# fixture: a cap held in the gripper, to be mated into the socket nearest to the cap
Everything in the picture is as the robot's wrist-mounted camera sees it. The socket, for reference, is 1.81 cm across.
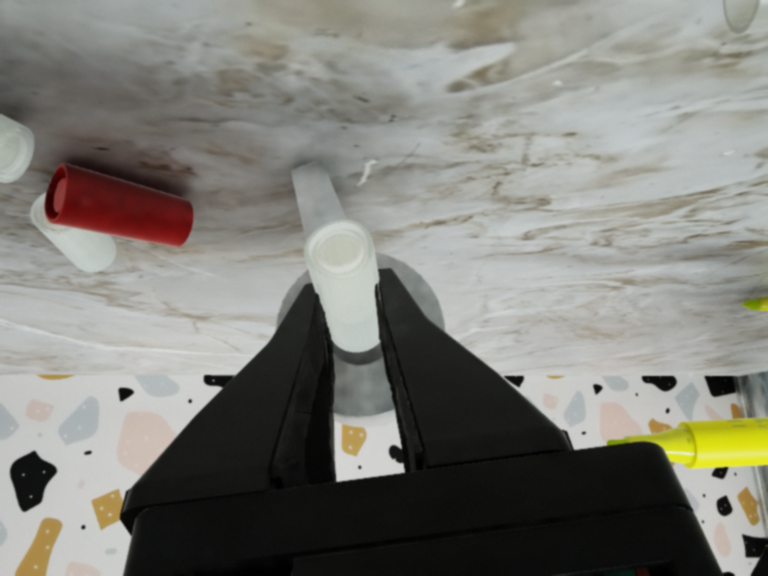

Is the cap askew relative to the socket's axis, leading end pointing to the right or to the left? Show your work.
Leading end at (357, 325)
30 mm back along its center line: (342, 263)
If it were straight, that would be at (350, 294)
The difference has a component of 8.4 px to the left
At about 4.66 px/mm, that's 8.4 / 4.66 = 1.8 mm
Its back end leans asin(1.8 / 30) = 3° that way, so its leading end points to the right
Answer: Right
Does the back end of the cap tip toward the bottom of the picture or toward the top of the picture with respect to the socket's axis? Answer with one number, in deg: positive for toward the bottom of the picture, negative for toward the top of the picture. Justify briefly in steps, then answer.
Leading end at (357, 325)
30 mm back along its center line: (342, 263)
If it were straight, that would be at (350, 294)
The difference has a component of 32.7 px toward the top of the picture
At about 4.47 px/mm, that's 32.7 / 4.47 = 7.3 mm
Its back end leans asin(7.3 / 30) = 14° that way, so its leading end points toward the bottom of the picture
Answer: -14
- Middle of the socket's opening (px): (359, 331)
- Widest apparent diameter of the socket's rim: 68 px
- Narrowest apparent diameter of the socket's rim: 66 px
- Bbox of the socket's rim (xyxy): [326, 298, 393, 364]
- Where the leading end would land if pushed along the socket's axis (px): (359, 331)
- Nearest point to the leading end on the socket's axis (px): (358, 325)
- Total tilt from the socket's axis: 15°
